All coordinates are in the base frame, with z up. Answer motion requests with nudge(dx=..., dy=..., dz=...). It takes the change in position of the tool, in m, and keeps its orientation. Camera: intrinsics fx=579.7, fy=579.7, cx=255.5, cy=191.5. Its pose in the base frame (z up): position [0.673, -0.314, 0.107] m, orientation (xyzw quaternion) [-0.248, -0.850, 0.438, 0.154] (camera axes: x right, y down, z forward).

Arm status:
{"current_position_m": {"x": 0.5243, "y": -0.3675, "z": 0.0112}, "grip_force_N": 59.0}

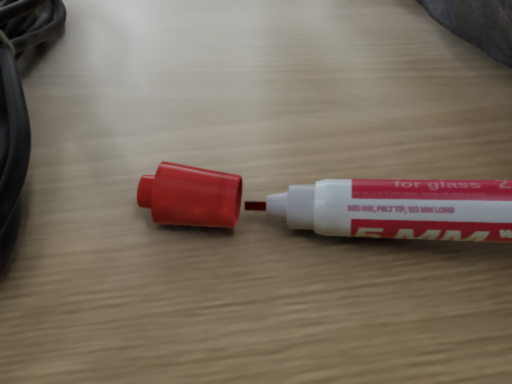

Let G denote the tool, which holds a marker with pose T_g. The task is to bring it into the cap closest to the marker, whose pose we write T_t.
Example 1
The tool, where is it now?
{"x": 0.5243, "y": -0.3675, "z": 0.0112}

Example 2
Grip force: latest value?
59.0 N
